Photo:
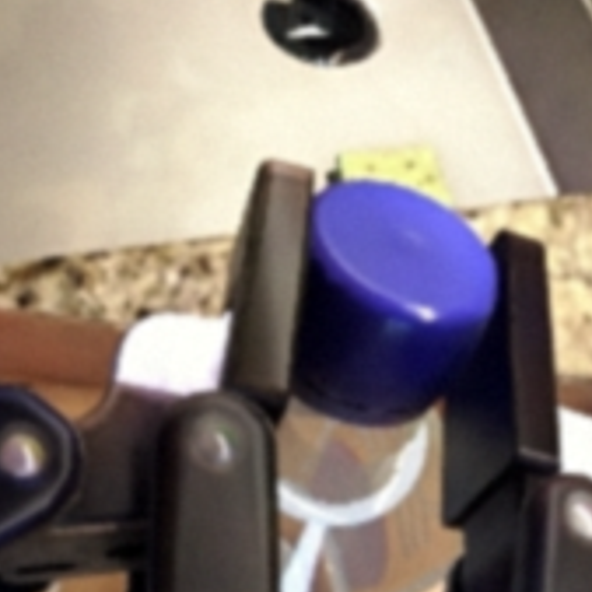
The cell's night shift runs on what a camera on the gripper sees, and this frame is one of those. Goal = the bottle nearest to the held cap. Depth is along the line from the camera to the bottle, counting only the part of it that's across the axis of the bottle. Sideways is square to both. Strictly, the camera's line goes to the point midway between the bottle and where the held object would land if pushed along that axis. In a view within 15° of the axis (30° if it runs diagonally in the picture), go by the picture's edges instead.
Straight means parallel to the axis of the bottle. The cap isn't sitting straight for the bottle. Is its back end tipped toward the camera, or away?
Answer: Away
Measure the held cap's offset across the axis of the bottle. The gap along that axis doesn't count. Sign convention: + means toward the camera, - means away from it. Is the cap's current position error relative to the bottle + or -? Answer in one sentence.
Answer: The error is -.
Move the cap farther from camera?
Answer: No
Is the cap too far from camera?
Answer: Yes
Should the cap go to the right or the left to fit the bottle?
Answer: It should go to the right.
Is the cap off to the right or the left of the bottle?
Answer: It's off to the left.
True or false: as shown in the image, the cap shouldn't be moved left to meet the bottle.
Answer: True
